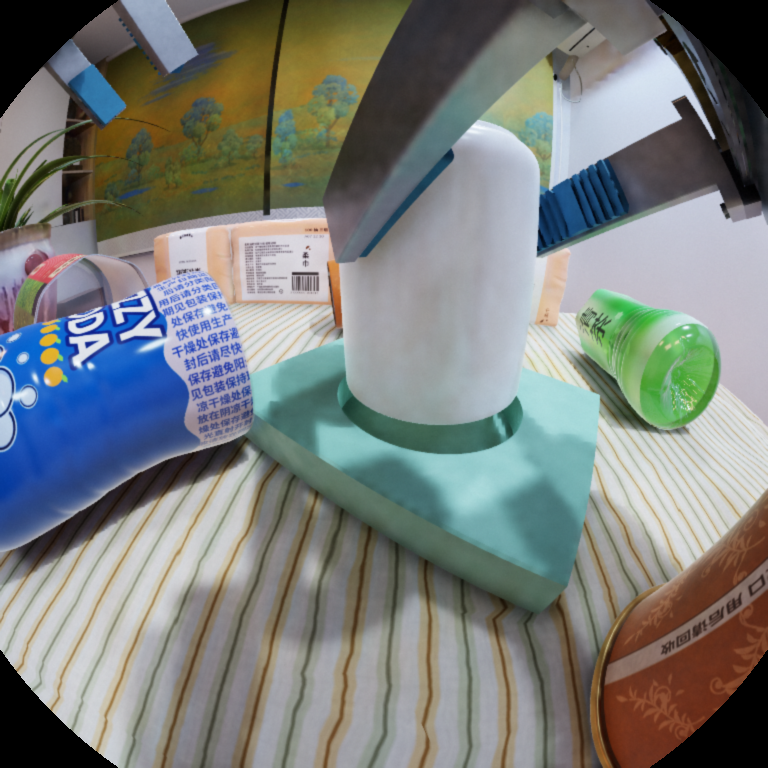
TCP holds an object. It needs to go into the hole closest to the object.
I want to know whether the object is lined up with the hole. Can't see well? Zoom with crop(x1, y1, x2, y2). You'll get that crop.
crop(240, 40, 710, 510)
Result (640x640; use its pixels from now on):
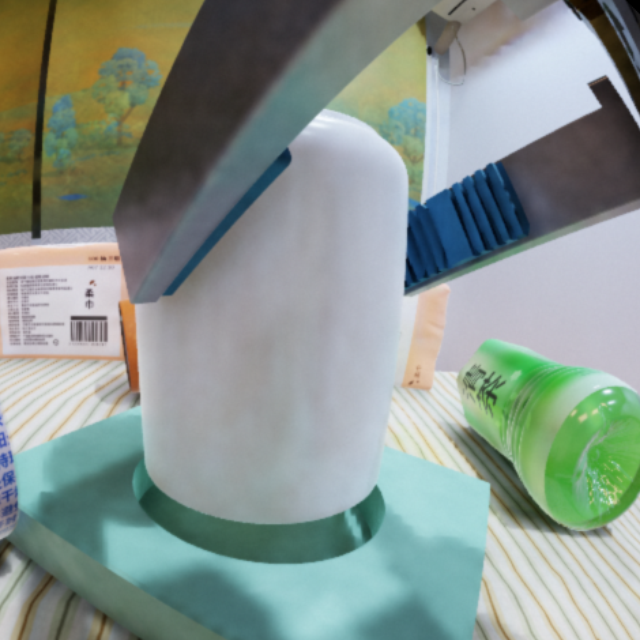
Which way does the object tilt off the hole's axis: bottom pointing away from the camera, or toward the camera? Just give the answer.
away
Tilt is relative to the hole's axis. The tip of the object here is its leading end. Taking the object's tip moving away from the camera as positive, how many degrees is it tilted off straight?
2.2°
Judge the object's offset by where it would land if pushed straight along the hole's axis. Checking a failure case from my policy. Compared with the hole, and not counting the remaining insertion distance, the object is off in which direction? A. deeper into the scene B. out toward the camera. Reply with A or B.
A
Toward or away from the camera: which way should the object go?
Toward the camera
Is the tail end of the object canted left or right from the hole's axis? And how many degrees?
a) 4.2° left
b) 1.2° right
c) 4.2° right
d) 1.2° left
a
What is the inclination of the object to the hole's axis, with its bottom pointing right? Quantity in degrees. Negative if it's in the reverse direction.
4.2
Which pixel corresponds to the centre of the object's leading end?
[262, 455]
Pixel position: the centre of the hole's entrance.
[261, 480]
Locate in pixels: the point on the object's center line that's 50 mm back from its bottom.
[268, 297]
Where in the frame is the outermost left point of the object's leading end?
[150, 446]
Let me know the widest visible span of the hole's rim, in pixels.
253 px
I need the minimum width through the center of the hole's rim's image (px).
130 px
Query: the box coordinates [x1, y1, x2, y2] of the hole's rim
[132, 429, 385, 563]
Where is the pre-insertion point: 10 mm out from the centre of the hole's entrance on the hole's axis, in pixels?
[265, 451]
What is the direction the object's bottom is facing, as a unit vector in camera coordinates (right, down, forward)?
[0.02, 0.87, 0.50]
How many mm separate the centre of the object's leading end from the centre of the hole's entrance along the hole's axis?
3.7 mm
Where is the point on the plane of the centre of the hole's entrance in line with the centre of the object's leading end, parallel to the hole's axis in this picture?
[261, 465]
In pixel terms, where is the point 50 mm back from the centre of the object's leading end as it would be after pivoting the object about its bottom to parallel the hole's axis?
[281, 297]
